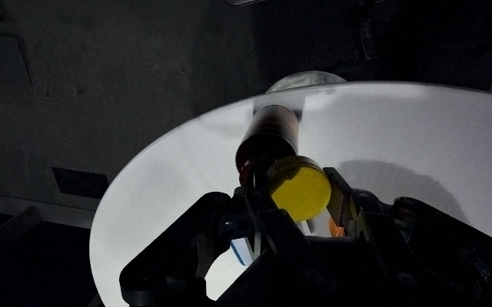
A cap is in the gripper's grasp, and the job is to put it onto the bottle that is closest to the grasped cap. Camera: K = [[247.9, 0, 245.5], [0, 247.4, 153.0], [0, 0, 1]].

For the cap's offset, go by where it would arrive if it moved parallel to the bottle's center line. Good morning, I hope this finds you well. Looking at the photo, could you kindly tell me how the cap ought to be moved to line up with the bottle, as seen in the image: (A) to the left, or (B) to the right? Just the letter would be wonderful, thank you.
A

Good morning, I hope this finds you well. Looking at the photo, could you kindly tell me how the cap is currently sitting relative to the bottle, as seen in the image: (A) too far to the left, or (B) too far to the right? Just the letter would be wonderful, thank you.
B

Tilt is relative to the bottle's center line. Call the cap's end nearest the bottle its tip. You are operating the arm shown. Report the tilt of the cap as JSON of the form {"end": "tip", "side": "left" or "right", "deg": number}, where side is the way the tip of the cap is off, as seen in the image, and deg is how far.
{"end": "tip", "side": "left", "deg": 10}

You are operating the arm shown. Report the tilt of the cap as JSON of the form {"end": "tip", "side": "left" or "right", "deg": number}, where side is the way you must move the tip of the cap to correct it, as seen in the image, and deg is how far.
{"end": "tip", "side": "right", "deg": 10}

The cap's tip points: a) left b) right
a

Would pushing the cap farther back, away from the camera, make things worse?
No

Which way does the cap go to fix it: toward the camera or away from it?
Away from the camera, 7.5 mm.

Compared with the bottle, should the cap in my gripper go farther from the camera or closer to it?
It should go farther from the camera.

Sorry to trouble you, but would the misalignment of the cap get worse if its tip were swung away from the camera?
Yes
